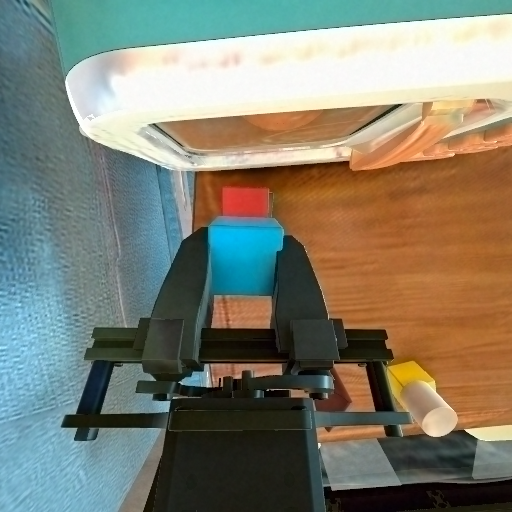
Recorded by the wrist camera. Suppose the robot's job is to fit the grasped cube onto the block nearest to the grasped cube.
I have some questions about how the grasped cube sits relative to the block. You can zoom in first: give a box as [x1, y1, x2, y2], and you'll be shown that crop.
[130, 160, 320, 350]
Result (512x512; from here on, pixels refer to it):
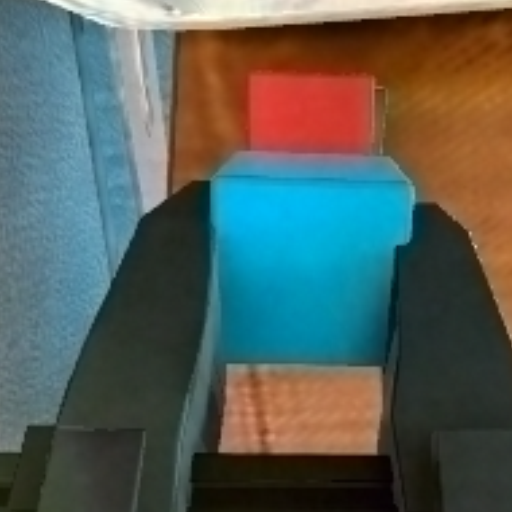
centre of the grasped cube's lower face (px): (310, 230)
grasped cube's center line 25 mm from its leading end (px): (310, 270)
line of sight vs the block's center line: 8 degrees
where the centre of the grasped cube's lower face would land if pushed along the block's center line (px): (311, 204)
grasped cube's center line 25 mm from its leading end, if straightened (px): (310, 261)
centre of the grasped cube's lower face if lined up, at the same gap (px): (308, 229)
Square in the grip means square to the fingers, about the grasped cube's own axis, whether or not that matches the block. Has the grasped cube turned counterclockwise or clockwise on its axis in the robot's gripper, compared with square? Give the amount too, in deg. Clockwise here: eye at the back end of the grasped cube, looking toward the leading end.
clockwise, 1 degree
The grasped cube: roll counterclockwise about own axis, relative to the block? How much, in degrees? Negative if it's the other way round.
-1
